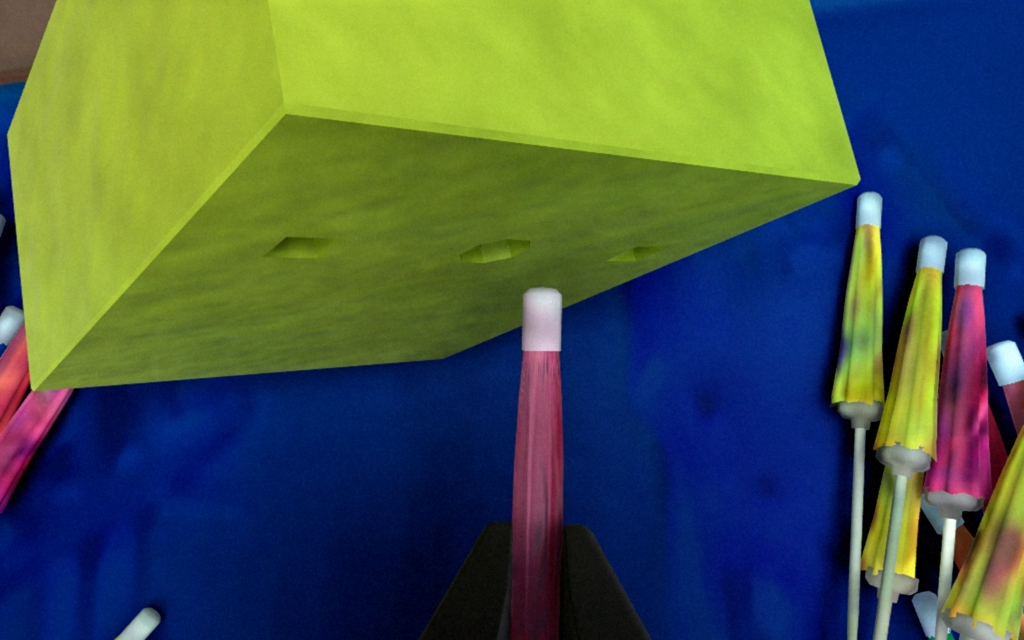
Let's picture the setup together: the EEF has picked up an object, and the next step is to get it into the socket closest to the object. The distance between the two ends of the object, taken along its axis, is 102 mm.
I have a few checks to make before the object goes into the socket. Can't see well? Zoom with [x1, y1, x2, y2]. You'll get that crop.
[330, 120, 710, 500]
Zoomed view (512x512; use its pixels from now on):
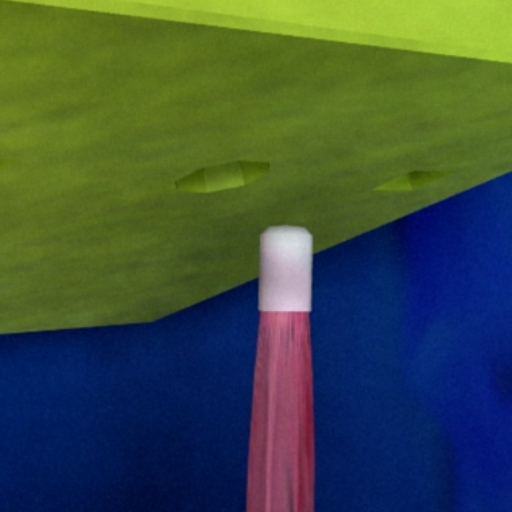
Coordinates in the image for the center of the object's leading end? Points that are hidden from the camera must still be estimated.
(286, 225)
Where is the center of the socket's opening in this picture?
(222, 177)
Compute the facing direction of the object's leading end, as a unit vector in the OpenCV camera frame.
[0.02, -1.00, 0.01]
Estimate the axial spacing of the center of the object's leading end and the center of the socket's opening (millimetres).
5.4 mm
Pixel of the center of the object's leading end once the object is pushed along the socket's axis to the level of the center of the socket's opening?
(275, 172)
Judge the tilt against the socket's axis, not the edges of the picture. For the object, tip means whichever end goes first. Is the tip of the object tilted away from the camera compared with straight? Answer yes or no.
no
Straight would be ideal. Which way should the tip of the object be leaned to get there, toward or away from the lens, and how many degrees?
Away from the lens, 10°
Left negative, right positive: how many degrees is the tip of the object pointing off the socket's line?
13°
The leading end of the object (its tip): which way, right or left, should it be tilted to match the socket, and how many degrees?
Left, 13°
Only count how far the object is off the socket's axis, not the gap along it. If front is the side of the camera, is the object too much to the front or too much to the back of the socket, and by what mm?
Too much to the back, 2.2 mm.
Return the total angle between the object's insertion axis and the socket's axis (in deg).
16 degrees
